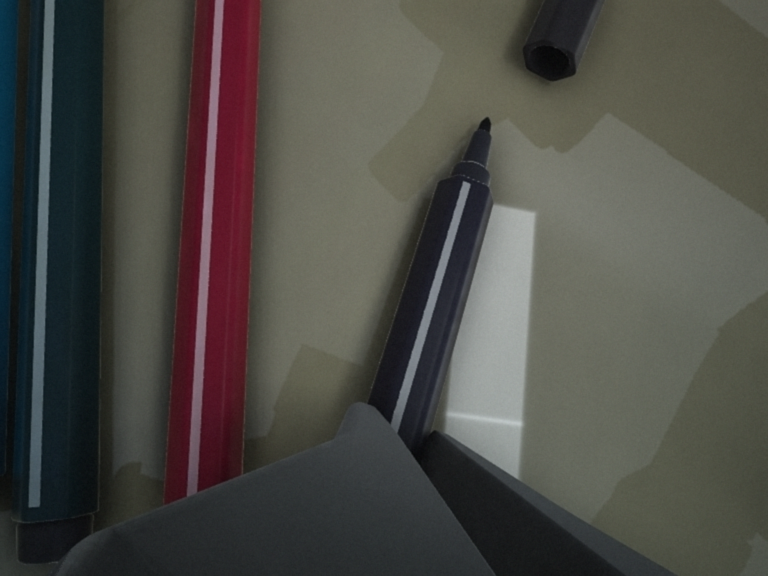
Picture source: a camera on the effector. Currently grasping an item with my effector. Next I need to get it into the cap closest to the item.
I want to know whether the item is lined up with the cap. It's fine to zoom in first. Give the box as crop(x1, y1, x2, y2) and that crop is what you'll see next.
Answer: crop(360, 0, 660, 300)
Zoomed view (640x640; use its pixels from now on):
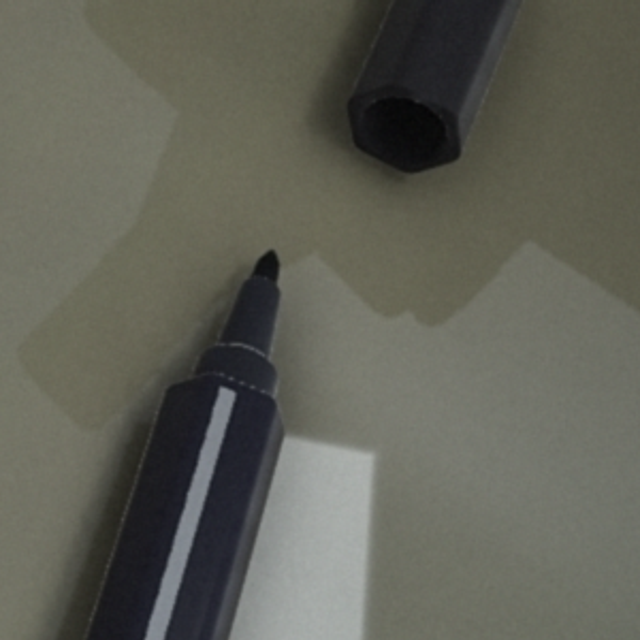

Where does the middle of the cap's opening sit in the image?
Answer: x=403, y=131

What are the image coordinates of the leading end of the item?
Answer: x=272, y=250

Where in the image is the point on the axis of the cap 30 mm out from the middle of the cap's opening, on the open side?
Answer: x=289, y=400

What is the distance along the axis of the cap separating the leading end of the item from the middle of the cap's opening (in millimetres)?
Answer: 15 mm

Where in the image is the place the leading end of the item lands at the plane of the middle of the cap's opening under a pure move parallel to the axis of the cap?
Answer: x=330, y=119

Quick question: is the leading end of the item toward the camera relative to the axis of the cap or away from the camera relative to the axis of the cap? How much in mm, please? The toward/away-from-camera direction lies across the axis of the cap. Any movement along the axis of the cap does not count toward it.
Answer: Away, 2 mm

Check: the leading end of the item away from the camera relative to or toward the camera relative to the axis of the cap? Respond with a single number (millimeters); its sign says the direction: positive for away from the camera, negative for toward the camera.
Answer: 2

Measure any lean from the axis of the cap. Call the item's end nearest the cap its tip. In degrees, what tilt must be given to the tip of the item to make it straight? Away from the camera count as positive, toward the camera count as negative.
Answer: -5.1°

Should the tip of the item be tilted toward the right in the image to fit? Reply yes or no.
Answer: yes

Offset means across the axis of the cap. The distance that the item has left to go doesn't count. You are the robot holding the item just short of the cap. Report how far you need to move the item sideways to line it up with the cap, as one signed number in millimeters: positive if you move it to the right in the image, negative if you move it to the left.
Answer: +7 mm

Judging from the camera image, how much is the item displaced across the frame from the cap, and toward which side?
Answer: 7 mm toward the left
